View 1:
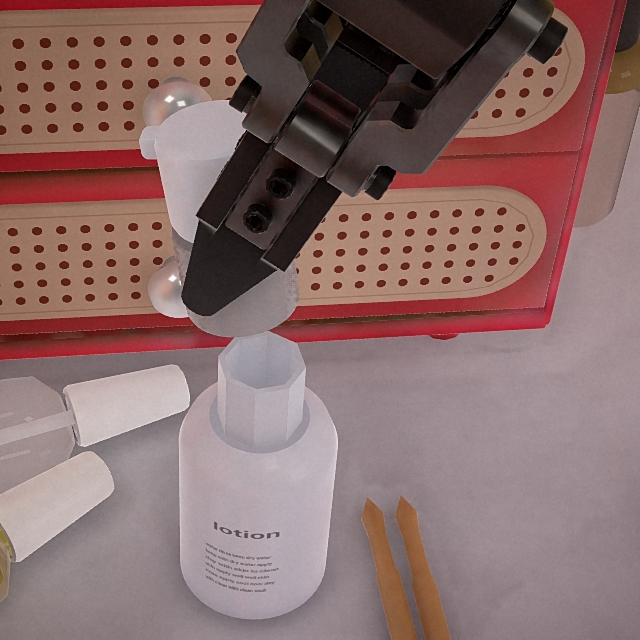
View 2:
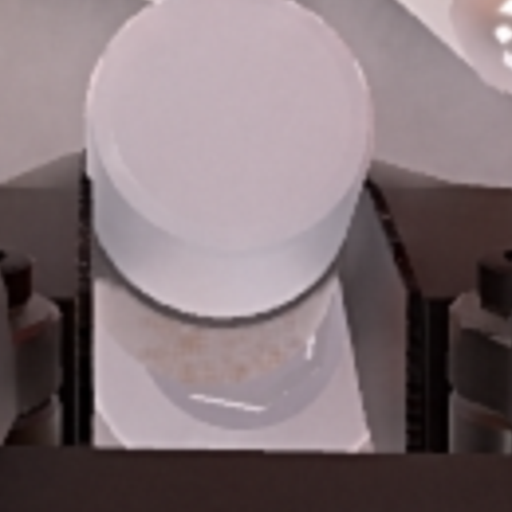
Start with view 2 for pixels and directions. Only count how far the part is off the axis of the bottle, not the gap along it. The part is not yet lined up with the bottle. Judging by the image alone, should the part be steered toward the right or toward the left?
Toward the right
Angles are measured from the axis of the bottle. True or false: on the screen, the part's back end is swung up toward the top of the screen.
True
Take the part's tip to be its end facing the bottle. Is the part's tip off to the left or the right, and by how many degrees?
The left, 3°
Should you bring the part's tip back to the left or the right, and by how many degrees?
The right, 3°
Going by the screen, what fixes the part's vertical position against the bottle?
Bring it lower
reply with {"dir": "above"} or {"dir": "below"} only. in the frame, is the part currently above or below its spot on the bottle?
{"dir": "above"}
